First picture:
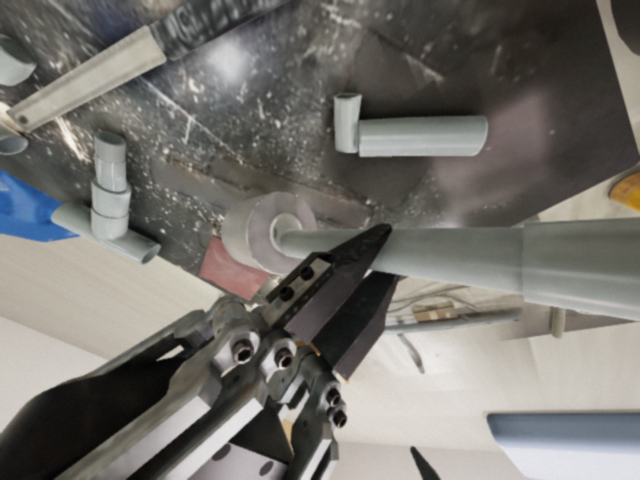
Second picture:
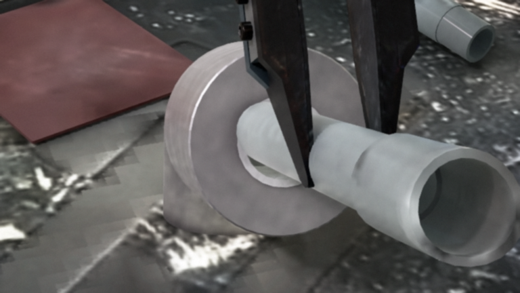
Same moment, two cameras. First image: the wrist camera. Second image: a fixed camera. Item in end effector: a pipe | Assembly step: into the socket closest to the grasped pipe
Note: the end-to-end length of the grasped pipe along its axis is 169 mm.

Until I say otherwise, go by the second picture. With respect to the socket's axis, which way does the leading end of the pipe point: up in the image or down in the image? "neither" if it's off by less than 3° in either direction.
neither

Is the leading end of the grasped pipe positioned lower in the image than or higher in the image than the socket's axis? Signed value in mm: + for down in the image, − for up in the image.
-3.8

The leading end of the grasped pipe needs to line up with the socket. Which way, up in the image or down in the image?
down

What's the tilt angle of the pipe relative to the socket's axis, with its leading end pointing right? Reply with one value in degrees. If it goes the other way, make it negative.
-1
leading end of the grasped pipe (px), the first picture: [289, 242]
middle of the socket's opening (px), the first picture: [287, 233]
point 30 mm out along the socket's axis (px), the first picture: [311, 234]
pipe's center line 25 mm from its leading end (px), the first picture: [309, 244]
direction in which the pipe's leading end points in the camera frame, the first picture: [-0.68, -0.03, 0.74]
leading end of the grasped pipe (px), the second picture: [267, 131]
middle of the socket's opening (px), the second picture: [283, 141]
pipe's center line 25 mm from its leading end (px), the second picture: [286, 139]
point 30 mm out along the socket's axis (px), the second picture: [307, 151]
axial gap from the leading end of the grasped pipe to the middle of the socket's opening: 2.2 mm
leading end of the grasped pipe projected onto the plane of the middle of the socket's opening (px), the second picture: [265, 131]
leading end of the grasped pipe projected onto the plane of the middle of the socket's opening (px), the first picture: [288, 242]

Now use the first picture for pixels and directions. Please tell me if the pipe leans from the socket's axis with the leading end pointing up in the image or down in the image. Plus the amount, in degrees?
1° down
